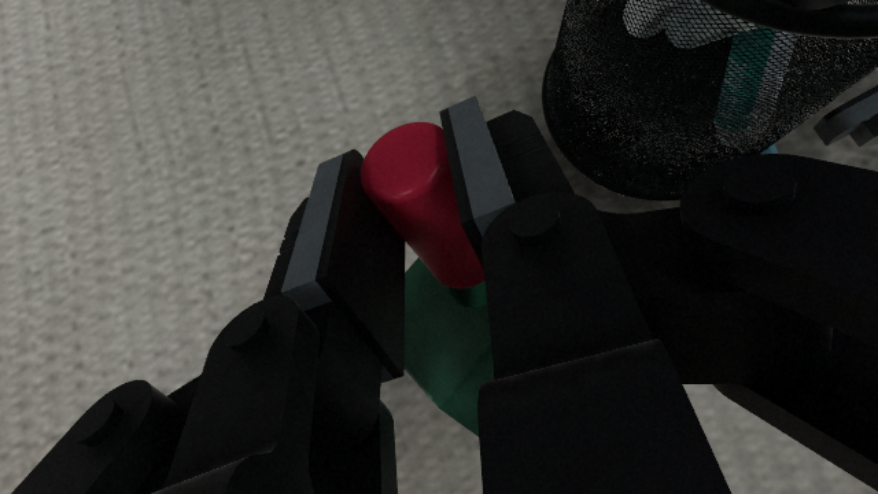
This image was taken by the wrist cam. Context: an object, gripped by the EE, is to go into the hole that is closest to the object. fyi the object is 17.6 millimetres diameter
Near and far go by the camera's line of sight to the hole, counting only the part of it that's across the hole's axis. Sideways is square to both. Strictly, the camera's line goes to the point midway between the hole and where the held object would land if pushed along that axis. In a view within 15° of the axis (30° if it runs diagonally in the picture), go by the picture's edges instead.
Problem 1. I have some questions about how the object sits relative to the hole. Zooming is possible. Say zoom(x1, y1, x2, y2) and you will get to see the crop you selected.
zoom(270, 60, 550, 340)
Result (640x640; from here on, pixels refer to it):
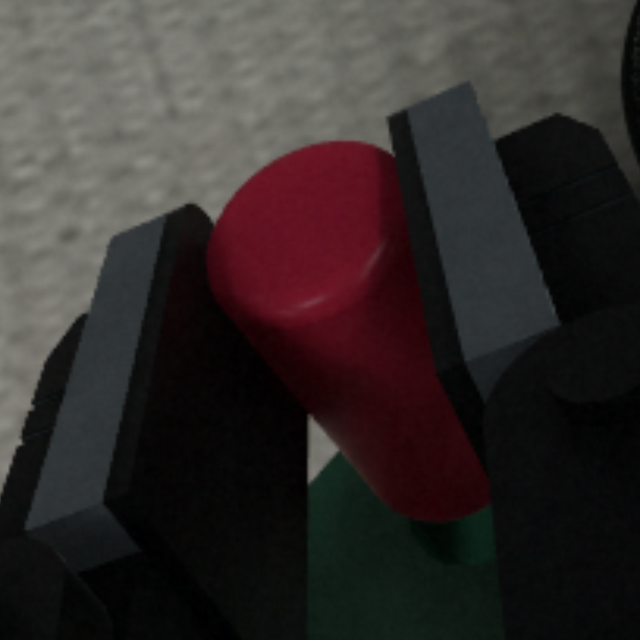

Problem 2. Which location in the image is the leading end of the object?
(453, 447)

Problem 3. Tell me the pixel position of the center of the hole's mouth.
(487, 484)

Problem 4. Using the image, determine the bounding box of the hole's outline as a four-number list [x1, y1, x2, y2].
[409, 410, 571, 564]

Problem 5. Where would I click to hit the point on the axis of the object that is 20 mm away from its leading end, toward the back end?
(375, 331)

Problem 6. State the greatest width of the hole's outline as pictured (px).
185

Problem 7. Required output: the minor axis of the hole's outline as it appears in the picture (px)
125

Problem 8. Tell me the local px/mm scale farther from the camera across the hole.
6.8

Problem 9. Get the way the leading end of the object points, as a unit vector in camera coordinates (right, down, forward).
[0.38, 0.51, 0.78]

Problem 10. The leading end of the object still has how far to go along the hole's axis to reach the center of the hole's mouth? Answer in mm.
5.2 mm

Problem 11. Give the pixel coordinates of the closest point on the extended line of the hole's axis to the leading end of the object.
(461, 455)

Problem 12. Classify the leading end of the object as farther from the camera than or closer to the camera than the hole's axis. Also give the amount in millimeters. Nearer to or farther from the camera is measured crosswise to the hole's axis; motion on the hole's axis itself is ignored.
1.7 mm farther

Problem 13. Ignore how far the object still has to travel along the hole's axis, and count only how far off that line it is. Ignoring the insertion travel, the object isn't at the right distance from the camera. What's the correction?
Bring it closer to the camera.

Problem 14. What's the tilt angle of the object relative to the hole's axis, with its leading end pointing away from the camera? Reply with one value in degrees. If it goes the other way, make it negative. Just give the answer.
+14

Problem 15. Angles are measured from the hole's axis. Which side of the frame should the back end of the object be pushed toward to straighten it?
Left

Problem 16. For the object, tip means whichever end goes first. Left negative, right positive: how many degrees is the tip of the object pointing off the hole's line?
-5°
